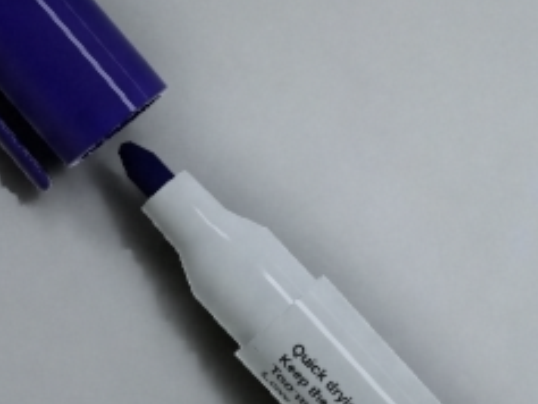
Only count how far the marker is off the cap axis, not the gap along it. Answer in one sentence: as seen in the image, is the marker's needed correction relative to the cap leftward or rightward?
Its needed correction is rightward.
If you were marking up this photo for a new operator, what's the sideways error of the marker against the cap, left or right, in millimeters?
Left, 1.1 mm
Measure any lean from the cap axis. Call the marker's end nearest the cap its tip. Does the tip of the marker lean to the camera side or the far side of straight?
It leans to the far side, by 5°.
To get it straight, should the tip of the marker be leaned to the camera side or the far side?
Lean it 5° to the camera side.
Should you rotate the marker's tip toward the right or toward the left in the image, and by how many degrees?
Toward the right, 2°
